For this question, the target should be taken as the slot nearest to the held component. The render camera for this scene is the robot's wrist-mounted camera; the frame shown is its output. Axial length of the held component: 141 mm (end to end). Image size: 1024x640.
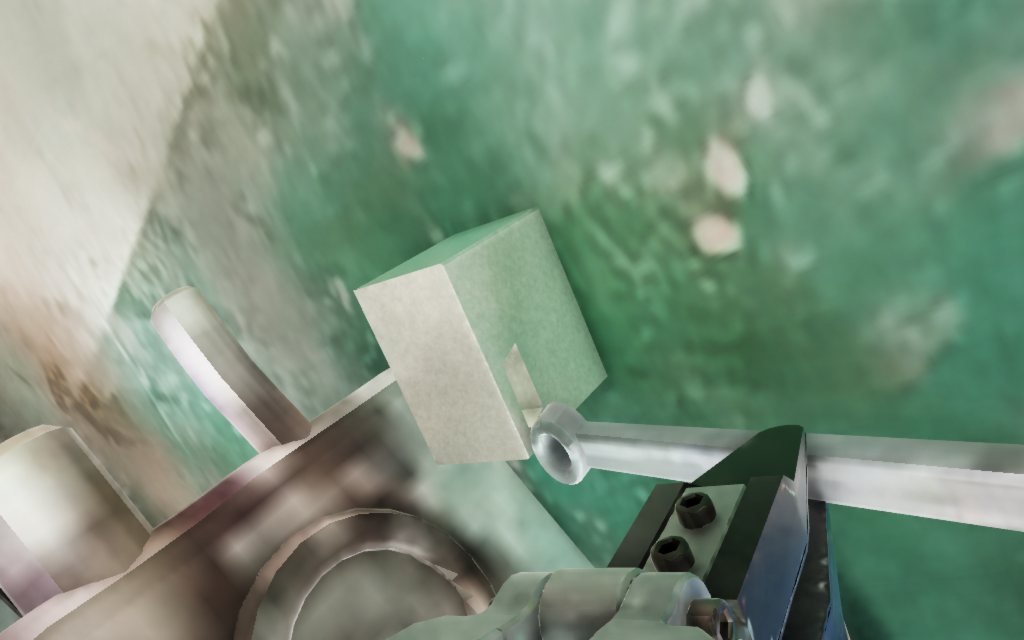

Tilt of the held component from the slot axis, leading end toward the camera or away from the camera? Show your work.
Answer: If it were straight, the held component would be seen about 51° from end-on
It's seen about 39° from end-on
Its tail end leans 51 - 39 = 12° toward the camera, so its leading end points away from the camera
Answer: away
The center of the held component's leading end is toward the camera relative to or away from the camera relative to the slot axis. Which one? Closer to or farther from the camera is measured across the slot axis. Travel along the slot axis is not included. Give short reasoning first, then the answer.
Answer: Leading end at [539, 442], slot at [522, 386]
Gap along the axis ≈ 2.1 mm
Pushed straight in, it lands at [533, 443]
Its miss has a component of 4.2 px away from the camera
Scale that way ≈ 2.45 px/mm
Offset = 4.2 / 2.45 = 1.7 mm
Answer: away
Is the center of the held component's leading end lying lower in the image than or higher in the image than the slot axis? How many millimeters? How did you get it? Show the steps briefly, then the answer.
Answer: Leading end at [539, 442], slot at [522, 386]
Gap along the axis ≈ 2.1 mm
Pushed straight in, it lands at [533, 443]
Its miss has a component of 58.3 px down in the image
Scale that way ≈ 3.83 px/mm
Offset = 58.3 / 3.83 = 15.2 mm
Answer: 15.2 mm lower
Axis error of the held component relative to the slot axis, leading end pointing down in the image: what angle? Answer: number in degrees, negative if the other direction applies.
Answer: -6
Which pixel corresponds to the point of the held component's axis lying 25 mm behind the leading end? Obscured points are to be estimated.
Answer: [606, 450]
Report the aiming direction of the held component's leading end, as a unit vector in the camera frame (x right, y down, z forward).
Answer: [-0.59, 0.06, 0.80]
